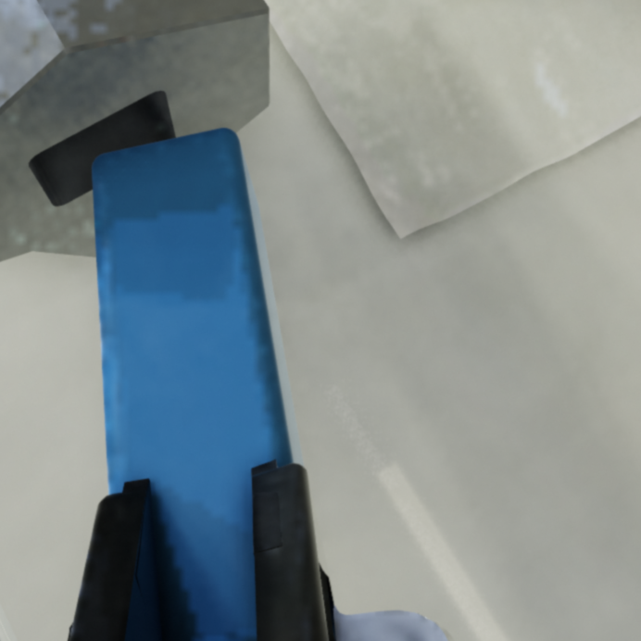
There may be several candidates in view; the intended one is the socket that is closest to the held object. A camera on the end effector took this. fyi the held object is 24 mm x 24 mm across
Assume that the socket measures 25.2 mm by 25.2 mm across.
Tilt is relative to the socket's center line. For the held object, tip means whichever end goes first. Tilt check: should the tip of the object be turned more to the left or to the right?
left
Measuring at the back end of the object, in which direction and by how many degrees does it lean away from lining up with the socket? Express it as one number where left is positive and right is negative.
+20°
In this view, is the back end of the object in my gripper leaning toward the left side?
Yes
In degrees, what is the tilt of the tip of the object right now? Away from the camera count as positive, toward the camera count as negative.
+19°
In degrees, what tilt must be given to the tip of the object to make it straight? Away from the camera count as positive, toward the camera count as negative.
-19°
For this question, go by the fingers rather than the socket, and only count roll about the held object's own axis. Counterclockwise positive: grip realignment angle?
-2°
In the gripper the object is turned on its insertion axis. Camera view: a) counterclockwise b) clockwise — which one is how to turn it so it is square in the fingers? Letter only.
b
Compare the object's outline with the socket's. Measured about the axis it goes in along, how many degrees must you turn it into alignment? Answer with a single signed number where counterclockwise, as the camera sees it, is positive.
-3 degrees
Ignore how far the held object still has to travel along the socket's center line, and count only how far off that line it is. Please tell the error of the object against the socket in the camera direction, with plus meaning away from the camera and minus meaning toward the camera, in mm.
-3 mm
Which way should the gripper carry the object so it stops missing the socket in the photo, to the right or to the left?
It should carry it to the left.
